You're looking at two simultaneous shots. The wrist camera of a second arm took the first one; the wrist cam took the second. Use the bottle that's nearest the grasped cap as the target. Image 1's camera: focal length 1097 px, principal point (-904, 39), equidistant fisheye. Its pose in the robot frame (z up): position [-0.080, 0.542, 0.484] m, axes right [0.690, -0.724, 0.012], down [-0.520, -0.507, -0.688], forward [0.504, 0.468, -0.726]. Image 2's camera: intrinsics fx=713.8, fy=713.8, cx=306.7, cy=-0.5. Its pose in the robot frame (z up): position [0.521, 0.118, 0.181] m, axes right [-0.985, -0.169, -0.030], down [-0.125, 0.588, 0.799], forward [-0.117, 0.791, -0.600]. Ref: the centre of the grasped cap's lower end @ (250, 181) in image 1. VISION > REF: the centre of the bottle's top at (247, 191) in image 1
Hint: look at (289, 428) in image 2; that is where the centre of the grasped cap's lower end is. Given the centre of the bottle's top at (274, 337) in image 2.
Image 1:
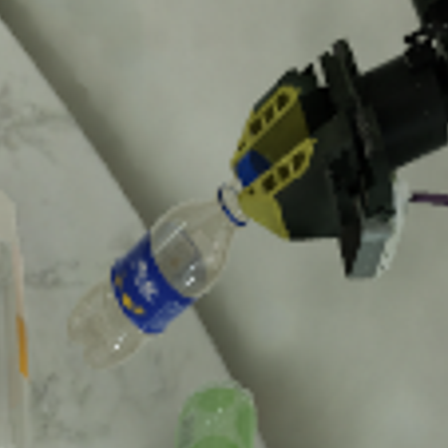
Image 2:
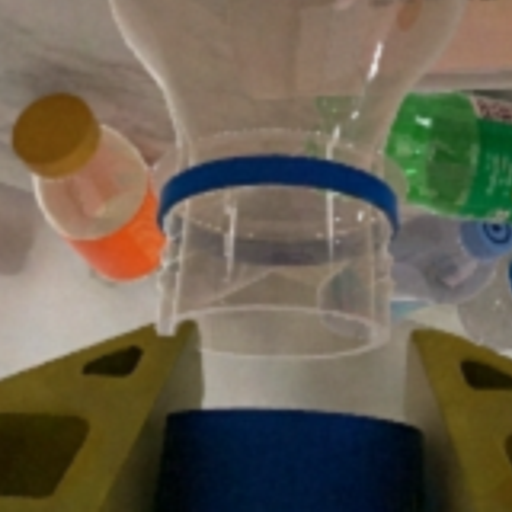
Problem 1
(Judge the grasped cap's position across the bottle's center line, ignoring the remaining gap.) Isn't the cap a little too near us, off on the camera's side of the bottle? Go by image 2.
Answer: No
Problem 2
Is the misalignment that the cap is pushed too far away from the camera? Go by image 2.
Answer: Yes
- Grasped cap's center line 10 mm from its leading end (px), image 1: (260, 170)
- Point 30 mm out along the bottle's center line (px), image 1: (277, 157)
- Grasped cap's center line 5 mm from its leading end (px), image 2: (286, 486)
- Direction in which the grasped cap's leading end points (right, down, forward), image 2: [0.04, -0.79, 0.61]
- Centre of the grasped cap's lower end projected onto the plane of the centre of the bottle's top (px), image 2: (292, 348)
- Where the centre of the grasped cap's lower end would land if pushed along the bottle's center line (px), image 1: (242, 190)
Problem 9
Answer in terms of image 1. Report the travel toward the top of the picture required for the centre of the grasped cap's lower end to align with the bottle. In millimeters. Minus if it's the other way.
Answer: -3
